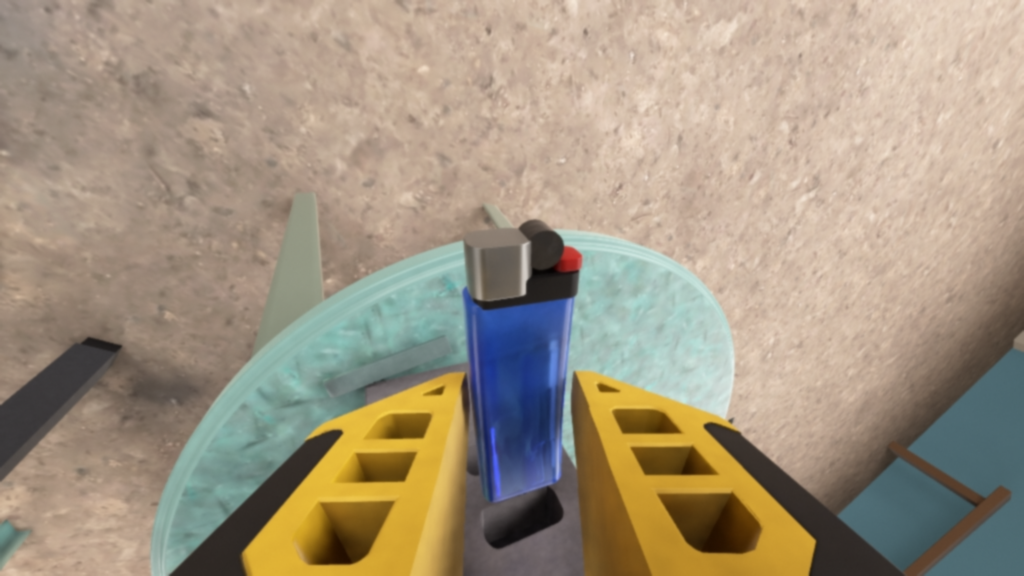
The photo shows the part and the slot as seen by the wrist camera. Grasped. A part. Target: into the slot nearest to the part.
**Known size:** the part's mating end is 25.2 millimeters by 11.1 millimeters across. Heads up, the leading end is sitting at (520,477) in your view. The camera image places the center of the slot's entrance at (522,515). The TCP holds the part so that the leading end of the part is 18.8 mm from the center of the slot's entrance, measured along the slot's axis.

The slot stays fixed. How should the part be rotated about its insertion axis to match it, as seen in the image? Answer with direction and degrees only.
counterclockwise 5 degrees
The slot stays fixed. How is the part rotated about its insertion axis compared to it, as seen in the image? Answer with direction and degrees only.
clockwise 5 degrees
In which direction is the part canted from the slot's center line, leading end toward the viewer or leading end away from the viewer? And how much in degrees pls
Away, 2°
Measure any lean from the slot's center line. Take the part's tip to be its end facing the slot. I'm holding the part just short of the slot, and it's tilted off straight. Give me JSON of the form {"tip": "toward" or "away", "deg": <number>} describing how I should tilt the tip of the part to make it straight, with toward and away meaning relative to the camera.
{"tip": "toward", "deg": 2}
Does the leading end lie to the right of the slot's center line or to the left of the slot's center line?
Left
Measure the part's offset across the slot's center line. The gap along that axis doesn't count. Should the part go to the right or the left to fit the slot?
It should go to the right.
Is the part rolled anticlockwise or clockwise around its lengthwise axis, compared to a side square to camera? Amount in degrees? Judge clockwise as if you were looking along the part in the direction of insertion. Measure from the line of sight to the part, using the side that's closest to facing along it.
Anticlockwise, 17°
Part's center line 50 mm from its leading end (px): (522,349)
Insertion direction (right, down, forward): [-0.01, 0.89, 0.45]
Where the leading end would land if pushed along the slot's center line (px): (519,514)
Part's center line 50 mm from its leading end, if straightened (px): (524,346)
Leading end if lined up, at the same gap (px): (524,479)
